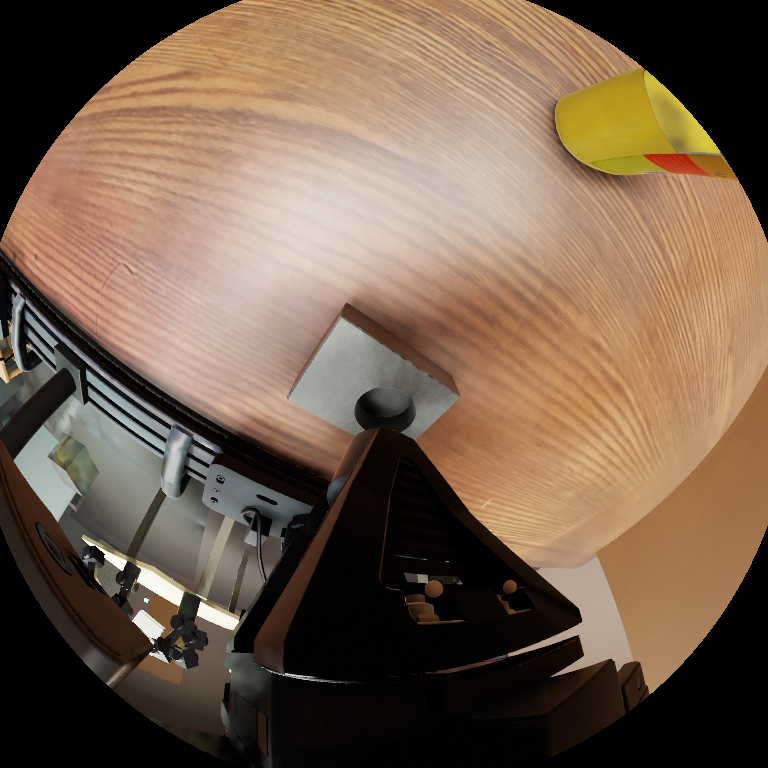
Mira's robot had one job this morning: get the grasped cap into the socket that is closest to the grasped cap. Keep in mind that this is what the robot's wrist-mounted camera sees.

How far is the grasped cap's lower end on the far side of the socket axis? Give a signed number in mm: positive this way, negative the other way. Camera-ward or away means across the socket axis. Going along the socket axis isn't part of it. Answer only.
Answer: -6.9

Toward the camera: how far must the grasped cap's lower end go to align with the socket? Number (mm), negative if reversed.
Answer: -6.9

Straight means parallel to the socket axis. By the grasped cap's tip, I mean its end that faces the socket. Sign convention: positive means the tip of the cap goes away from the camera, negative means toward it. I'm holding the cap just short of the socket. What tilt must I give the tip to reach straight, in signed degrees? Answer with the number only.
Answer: -8

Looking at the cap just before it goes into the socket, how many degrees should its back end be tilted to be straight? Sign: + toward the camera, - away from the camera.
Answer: -8°

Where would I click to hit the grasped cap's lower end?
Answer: (385, 461)

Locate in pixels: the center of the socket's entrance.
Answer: (385, 412)

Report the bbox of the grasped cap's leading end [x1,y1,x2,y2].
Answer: [347, 428, 425, 488]

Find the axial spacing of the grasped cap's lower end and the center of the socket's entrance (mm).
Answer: 40.8 mm

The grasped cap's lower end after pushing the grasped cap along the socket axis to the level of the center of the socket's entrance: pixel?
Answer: (384, 402)

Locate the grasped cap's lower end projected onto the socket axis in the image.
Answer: (386, 472)
